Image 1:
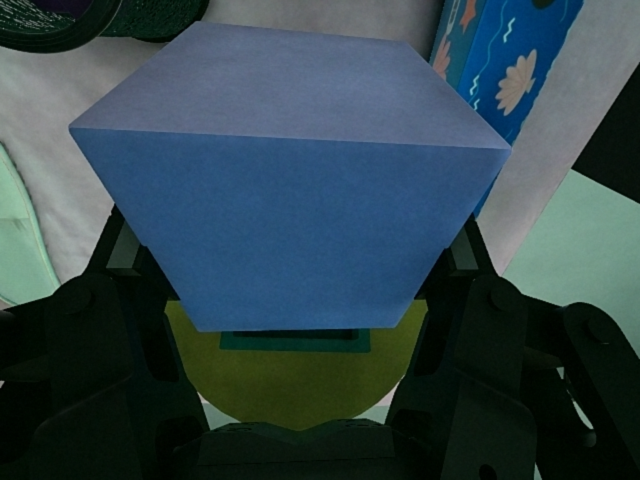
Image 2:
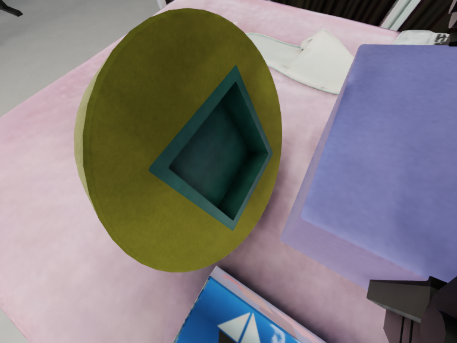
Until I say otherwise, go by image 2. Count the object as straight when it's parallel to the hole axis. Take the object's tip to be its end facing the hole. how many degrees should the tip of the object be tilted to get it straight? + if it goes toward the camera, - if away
-15.4°
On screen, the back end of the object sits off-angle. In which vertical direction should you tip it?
Up
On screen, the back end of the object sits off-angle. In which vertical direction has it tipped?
Down
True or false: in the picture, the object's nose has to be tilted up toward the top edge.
False
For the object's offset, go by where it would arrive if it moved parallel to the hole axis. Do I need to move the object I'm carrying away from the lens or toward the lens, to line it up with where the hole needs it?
I need to move it away from the lens.
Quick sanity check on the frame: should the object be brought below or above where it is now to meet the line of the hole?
Below
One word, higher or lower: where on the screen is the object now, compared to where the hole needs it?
higher
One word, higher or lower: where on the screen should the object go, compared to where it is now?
lower
